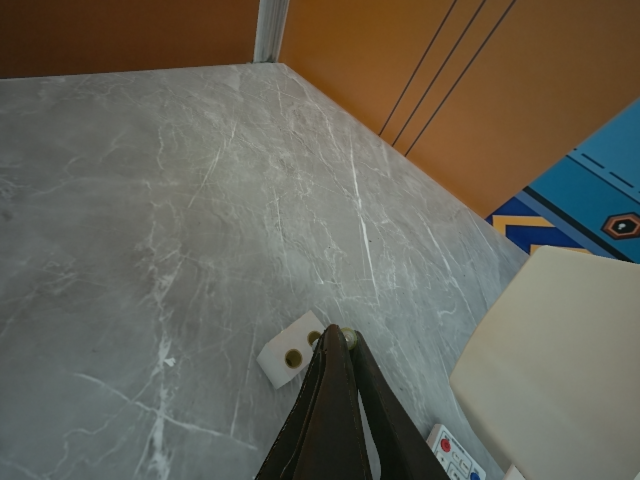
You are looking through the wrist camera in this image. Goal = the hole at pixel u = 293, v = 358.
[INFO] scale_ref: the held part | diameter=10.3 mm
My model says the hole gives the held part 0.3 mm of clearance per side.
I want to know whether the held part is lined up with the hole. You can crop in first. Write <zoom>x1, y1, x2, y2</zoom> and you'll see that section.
<zoom>260, 310, 360, 410</zoom>
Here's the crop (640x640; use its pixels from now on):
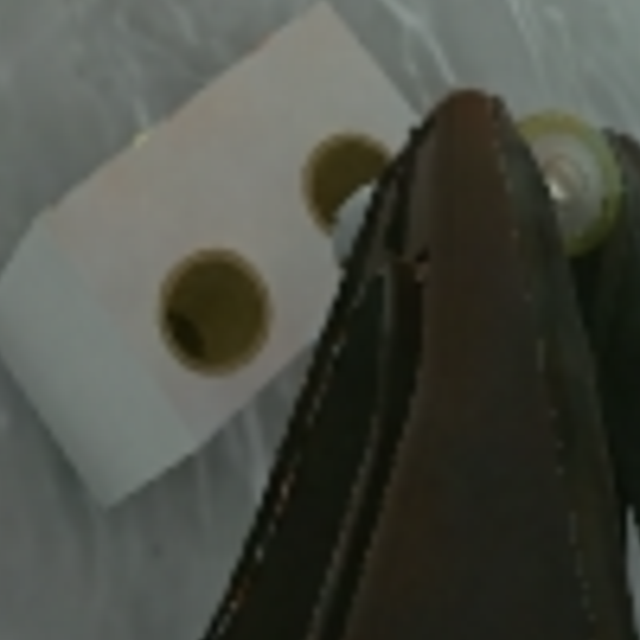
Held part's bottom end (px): (381,242)
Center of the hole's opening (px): (215,311)
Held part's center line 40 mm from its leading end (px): (544,187)
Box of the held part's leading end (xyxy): [330, 185, 431, 301]
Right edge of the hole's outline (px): (263,314)
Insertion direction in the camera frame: [-0.32, 0.57, 0.75]
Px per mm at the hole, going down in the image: 9.8
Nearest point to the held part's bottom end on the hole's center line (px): (301,233)
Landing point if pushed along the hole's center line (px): (285,318)
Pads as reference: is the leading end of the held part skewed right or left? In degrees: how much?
0°
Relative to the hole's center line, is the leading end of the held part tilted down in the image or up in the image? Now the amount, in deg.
Up, 8°
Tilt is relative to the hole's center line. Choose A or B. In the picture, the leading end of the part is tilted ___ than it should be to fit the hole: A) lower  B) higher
B
